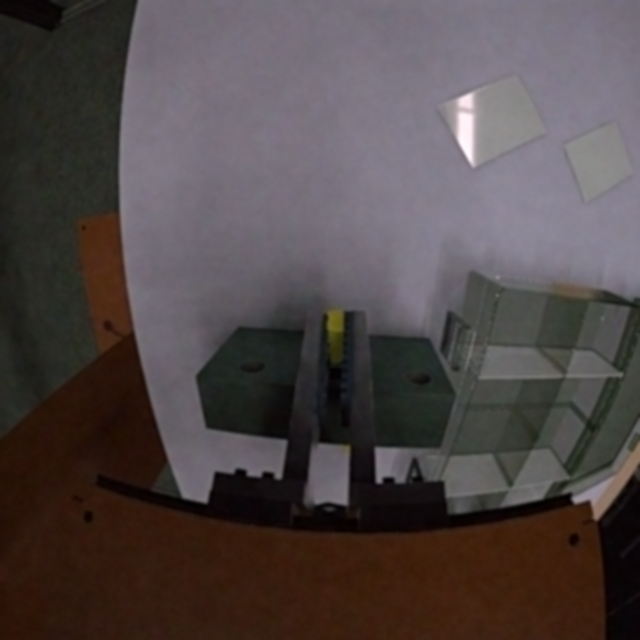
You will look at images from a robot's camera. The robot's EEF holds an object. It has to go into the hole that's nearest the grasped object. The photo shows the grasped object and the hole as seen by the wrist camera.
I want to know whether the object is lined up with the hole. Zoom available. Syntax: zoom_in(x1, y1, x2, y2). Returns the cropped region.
zoom_in(280, 300, 390, 410)
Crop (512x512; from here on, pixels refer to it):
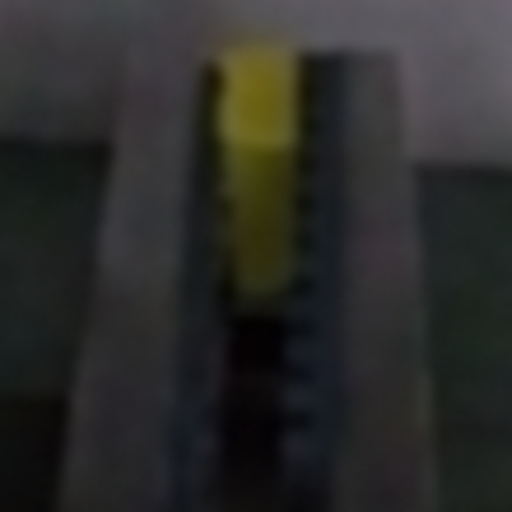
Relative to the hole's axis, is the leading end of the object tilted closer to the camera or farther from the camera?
farther
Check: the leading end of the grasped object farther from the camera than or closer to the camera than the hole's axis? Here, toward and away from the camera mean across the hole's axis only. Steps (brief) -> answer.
Leading end at [257, 267], hole at [254, 341]
Gap along the axis ≈ 6.2 mm
Pushed straight in, it lands at [254, 321]
Its miss has a component of 19.5 px farther from the camera
Scale that way ≈ 5.02 px/mm
Offset = 19.5 / 5.02 = 3.9 mm
Answer: farther
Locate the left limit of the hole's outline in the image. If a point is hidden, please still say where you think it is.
[192, 338]
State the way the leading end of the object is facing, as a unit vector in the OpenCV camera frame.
[0.00, 0.71, 0.70]
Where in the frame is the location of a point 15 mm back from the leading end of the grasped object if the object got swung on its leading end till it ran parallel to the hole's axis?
[263, 126]
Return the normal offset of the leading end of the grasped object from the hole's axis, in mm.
3.9
